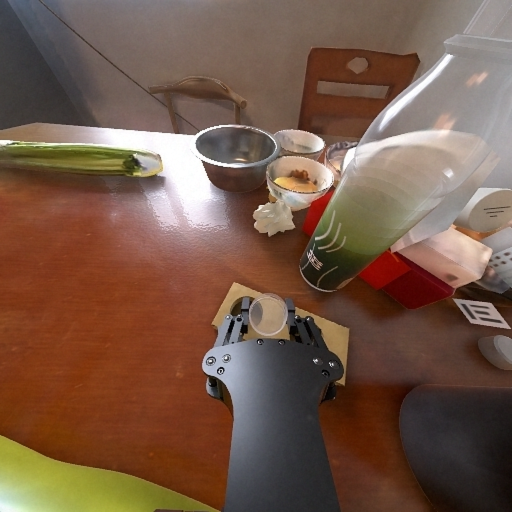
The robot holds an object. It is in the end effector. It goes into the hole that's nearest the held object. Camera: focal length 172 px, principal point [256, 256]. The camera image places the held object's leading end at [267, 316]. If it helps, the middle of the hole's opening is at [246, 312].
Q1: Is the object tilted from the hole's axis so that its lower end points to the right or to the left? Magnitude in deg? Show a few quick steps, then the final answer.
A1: Lower end at [267, 316]
20 mm back along its center line: [268, 312]
If it were straight, that would be at [269, 310]
The difference has a component of 0.8 px to the left
At about 1.09 px/mm, that's 0.8 / 1.09 = 0.7 mm
Its tail end leans asin(0.7 / 20) = 2° that way, so its lower end points to the right
Answer: Right, 2°
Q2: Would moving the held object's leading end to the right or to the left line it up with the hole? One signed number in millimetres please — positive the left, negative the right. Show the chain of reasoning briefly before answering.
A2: Lower end at [267, 316], hole at [246, 312]
Gap along the axis ≈ 18.9 mm
Pushed straight in, it lands at [265, 321]
Its miss has a component of 20.2 px to the right
Scale that way ≈ 0.89 px/mm
Offset = 20.2 / 0.89 = 22.7 mm
Answer: 22.7
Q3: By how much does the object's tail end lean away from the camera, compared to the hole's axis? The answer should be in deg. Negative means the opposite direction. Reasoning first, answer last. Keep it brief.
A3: If it were straight, the object would be seen about 16° from end-on
It's seen about 12° from end-on
Its tail end leans 16 - 12 = 4° nearer to the camera, so its lower end points further from the camera
Answer: -4
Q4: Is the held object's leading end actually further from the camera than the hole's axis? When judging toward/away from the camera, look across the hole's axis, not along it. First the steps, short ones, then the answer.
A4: Lower end at [267, 316], hole at [246, 312]
Gap along the axis ≈ 18.9 mm
Pushed straight in, it lands at [265, 321]
Its miss has a component of 4.4 px nearer to the camera
Scale that way ≈ 0.91 px/mm
Offset = 4.4 / 0.91 = 4.8 mm
Answer: No
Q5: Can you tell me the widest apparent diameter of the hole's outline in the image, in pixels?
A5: 34 px
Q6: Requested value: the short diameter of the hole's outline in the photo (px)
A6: 33 px
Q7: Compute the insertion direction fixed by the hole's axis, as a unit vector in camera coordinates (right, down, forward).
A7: [-0.06, 0.56, 0.83]
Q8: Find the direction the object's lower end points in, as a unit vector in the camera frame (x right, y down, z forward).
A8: [-0.01, 0.51, 0.86]
